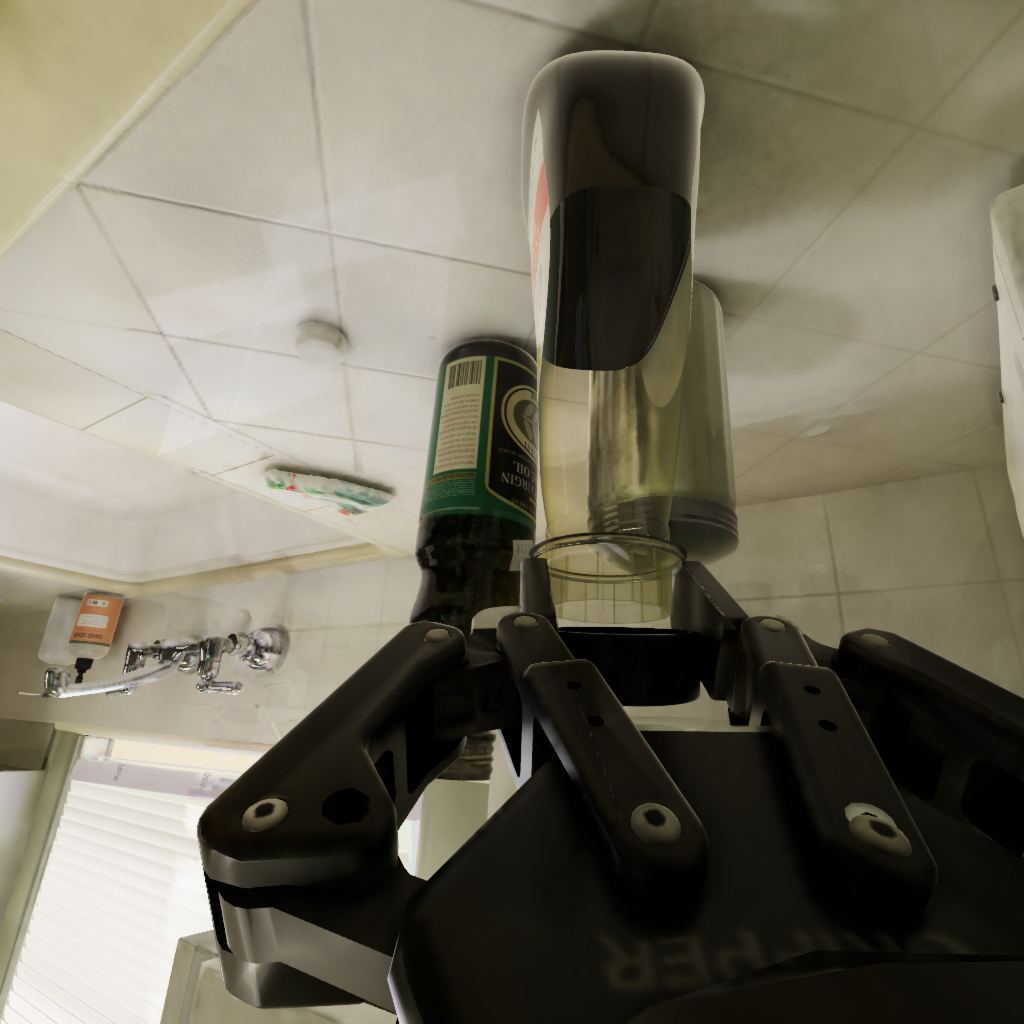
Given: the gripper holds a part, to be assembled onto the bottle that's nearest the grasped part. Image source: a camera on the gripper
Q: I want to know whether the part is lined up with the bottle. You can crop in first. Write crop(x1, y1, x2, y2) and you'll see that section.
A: crop(450, 500, 780, 830)
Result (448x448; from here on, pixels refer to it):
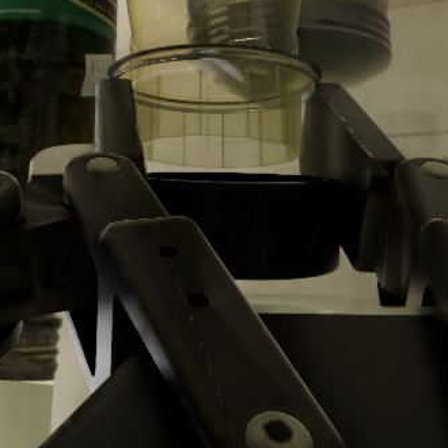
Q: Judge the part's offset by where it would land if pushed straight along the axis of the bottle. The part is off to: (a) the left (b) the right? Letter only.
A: b
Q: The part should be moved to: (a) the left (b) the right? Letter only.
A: a
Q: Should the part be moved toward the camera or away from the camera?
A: away from the camera
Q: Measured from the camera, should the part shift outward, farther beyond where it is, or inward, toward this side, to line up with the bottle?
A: Outward
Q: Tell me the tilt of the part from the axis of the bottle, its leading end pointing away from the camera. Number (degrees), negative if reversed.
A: -12.3
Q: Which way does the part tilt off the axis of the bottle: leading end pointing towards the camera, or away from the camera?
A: Towards
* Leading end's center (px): (229, 176)
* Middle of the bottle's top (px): (212, 153)
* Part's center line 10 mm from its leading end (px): (229, 229)
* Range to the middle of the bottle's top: 16.2 cm
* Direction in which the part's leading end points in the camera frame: [0.02, -0.99, 0.15]
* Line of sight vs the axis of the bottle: 78.9°
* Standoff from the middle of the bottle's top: 5.3 mm
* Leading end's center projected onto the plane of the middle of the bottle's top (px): (229, 148)
